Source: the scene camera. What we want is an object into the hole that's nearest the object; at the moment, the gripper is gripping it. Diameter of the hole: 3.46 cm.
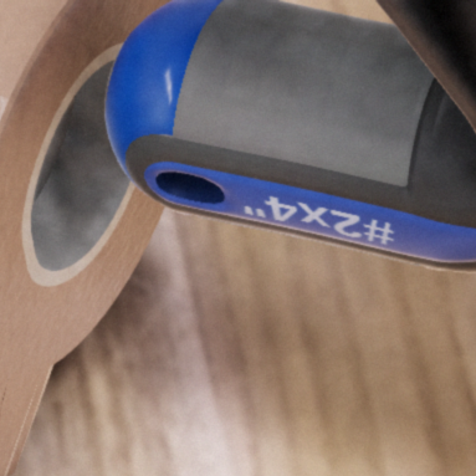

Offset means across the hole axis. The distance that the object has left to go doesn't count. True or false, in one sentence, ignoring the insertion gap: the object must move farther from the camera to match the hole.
True, it must move farther from the camera.
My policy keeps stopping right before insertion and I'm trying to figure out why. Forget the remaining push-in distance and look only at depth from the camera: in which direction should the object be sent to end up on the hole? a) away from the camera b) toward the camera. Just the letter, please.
a
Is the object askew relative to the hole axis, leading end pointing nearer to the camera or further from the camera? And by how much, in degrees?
0 deg
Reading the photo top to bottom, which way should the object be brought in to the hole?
Toward the bottom
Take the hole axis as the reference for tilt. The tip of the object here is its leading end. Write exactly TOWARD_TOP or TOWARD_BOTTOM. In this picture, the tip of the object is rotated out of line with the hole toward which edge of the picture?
TOWARD_BOTTOM
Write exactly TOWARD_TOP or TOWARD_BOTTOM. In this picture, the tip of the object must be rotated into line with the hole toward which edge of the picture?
TOWARD_TOP
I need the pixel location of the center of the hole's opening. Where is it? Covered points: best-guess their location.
(90, 164)
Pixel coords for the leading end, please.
(121, 84)
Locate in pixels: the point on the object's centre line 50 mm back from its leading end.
(434, 149)
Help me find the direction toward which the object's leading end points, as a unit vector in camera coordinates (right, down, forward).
[-0.91, -0.21, 0.36]
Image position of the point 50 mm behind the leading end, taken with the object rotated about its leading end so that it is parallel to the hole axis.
(418, 197)
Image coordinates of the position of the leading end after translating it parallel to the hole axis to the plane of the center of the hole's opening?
(90, 72)
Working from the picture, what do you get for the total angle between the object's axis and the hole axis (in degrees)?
8 deg
